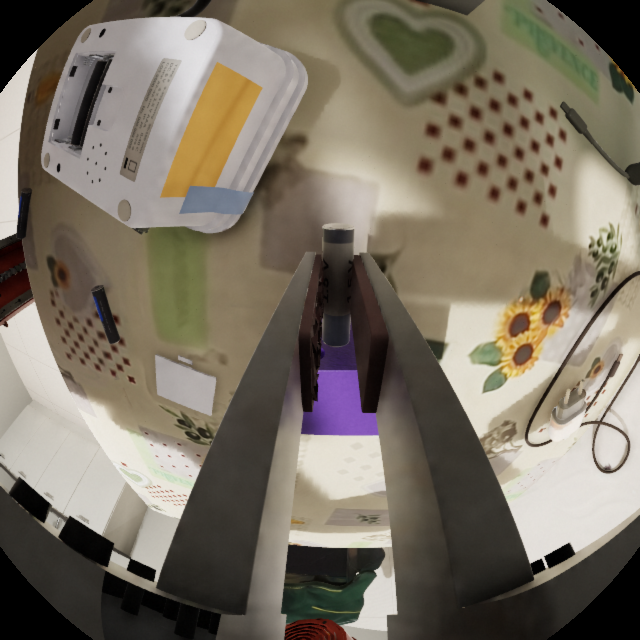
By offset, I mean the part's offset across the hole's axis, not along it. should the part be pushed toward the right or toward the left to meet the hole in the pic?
toward the left
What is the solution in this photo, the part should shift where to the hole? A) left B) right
A
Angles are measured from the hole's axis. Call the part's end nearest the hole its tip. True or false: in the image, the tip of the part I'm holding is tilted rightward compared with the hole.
False
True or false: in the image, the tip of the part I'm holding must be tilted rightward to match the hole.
True
